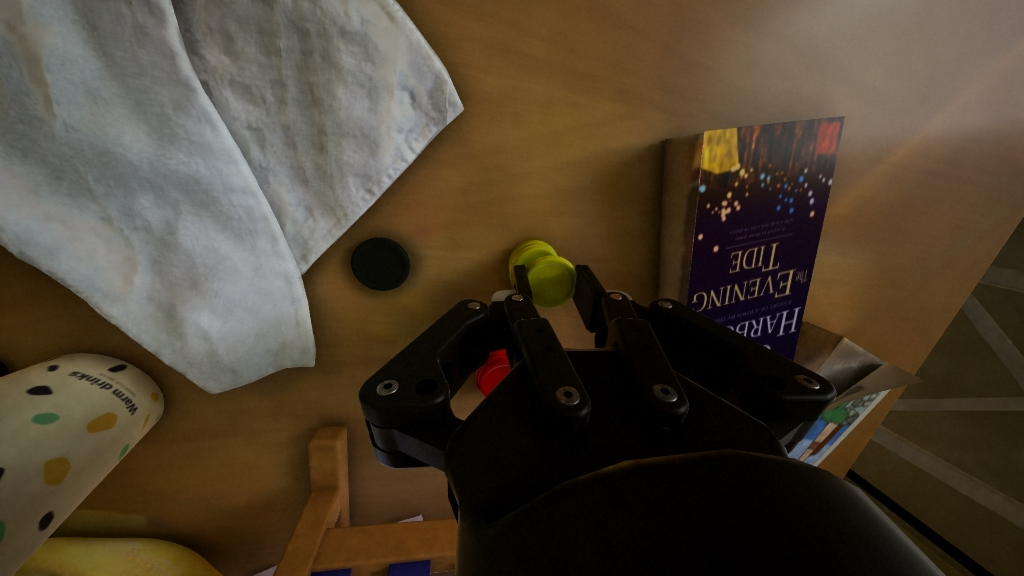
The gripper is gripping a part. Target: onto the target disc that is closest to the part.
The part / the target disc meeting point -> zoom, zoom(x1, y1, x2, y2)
zoom(470, 210, 580, 320)
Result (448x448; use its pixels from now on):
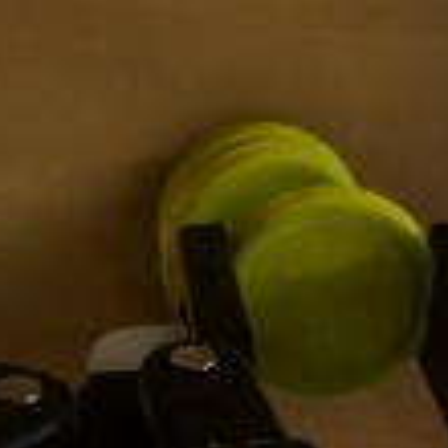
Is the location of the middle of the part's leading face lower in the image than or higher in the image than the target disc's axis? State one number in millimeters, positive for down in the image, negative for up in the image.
2.0
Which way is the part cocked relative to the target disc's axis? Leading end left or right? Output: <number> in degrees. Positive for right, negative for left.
7.8
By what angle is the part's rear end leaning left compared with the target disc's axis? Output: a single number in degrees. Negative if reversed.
7.8
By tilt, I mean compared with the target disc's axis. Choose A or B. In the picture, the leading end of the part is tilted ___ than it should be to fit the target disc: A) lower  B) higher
B
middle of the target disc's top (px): x=273, y=262
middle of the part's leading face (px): x=321, y=286
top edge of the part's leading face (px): x=329, y=182
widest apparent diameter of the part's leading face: 225 px
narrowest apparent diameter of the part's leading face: 195 px
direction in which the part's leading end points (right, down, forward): [-0.04, -0.48, 0.88]
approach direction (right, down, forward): [-0.17, -0.35, 0.92]
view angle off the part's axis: 28.7°
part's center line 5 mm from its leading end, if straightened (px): x=332, y=297
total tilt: 11.2°
